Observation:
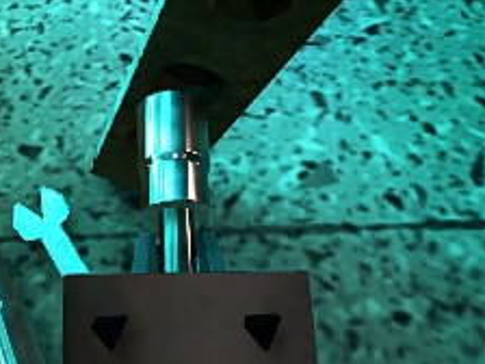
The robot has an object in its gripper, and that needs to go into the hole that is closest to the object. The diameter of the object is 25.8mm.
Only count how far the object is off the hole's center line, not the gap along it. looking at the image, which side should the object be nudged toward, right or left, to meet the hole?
right
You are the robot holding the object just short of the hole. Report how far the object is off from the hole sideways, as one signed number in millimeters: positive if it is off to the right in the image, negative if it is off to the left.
-5.2 mm
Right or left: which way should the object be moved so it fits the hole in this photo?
right
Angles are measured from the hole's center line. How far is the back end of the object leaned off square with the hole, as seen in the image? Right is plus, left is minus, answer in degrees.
14°
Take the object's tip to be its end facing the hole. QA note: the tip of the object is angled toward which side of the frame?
Left
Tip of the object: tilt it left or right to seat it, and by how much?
Right by 14°
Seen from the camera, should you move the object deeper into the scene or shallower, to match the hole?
Shallower
